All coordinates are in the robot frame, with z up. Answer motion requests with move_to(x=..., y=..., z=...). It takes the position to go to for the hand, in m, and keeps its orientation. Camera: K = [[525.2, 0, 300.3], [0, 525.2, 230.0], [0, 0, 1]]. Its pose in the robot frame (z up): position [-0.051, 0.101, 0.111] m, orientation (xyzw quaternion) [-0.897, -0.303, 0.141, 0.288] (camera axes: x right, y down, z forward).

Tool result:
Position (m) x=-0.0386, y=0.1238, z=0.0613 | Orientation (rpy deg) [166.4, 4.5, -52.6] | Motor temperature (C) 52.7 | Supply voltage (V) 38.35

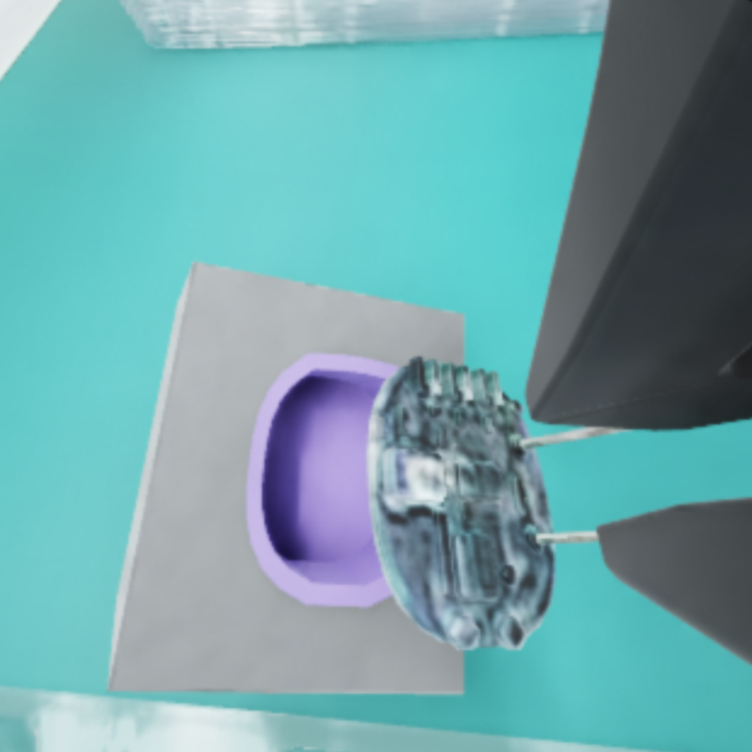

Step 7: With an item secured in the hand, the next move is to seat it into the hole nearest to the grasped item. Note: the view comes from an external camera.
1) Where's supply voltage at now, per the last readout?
38.35 V
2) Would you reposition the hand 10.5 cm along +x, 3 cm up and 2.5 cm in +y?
move_to(x=0.0664, y=0.1488, z=0.0913)
